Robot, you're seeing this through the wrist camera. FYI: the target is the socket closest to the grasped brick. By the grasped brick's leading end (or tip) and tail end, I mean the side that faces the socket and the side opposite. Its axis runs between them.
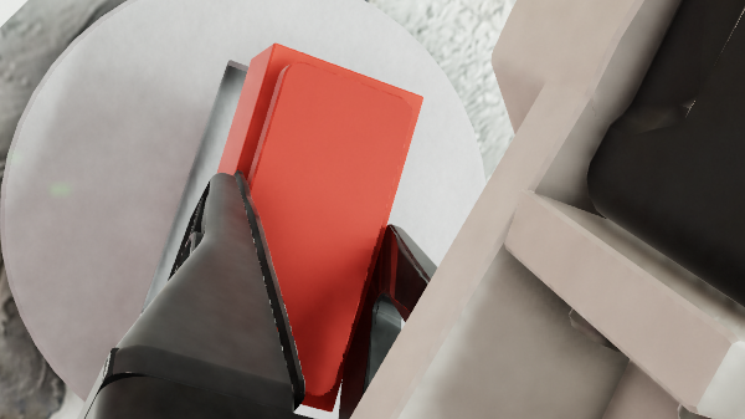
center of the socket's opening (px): [252, 220]
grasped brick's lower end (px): [278, 227]
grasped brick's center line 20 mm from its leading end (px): [305, 229]
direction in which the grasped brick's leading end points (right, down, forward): [-0.24, -0.01, 0.97]
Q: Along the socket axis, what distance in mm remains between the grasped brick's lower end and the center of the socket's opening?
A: Hard to tell from nearly end-on: roughly 20 to 44 mm. A look from the side would help.
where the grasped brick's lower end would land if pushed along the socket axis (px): [259, 214]
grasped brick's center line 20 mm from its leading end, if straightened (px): [294, 238]
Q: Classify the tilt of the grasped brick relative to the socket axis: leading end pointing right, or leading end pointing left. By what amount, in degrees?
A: left, 6°
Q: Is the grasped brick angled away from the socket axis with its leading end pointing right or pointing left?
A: left
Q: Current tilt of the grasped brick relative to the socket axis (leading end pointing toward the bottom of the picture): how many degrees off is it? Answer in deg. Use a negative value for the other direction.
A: +5
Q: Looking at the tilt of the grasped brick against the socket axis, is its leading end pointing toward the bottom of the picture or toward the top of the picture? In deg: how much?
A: down, 5°
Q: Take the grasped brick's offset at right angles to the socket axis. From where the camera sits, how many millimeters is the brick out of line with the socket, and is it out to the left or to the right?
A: 1.6 mm, to the right
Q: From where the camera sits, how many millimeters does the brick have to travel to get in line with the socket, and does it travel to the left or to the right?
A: 1.6 mm, to the left
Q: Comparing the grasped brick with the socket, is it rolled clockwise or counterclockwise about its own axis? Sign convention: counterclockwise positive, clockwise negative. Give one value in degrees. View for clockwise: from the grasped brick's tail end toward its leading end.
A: +1
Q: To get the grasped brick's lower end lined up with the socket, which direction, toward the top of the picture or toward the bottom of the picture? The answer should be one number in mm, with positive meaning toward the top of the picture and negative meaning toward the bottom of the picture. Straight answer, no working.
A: -1.4
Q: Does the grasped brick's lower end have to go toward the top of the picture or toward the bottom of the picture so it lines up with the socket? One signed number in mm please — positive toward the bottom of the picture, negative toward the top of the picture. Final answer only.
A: +1.4
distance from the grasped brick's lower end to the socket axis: 2.1 mm
